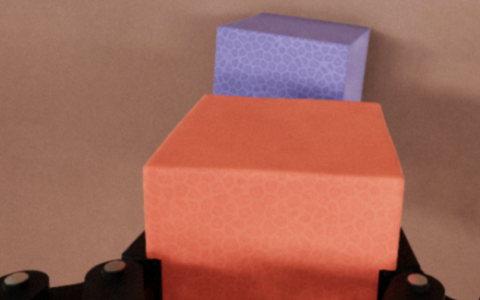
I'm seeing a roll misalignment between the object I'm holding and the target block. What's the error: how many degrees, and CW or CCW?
4° CCW

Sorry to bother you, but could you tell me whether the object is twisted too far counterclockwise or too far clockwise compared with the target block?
Counterclockwise

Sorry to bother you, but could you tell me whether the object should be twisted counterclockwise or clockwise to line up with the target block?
Clockwise

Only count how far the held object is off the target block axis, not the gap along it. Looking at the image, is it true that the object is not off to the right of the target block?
No

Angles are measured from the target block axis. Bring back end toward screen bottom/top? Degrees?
Toward screen top, 2°

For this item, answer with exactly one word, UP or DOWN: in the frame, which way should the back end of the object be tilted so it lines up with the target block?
UP

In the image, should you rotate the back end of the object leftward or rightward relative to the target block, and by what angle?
Leftward, 12°

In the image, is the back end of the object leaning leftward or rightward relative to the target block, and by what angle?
Rightward, 12°

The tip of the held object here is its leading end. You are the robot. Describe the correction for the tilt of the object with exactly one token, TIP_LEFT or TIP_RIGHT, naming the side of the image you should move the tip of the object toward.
TIP_RIGHT

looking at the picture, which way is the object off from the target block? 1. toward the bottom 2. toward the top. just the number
1

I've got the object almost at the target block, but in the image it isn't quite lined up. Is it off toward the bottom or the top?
bottom

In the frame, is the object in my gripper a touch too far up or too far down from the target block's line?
down
